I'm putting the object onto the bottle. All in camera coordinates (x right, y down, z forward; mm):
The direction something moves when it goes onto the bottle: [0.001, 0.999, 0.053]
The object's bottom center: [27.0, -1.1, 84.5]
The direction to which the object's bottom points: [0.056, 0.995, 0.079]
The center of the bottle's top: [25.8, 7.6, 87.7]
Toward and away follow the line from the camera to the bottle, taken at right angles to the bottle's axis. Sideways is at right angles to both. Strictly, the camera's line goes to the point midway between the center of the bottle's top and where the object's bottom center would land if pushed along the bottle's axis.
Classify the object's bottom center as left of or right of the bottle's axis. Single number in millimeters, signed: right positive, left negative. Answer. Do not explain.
2
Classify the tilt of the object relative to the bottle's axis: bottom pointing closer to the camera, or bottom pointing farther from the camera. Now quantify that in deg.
Farther, 2 degrees
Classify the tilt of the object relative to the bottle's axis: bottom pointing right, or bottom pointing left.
Right
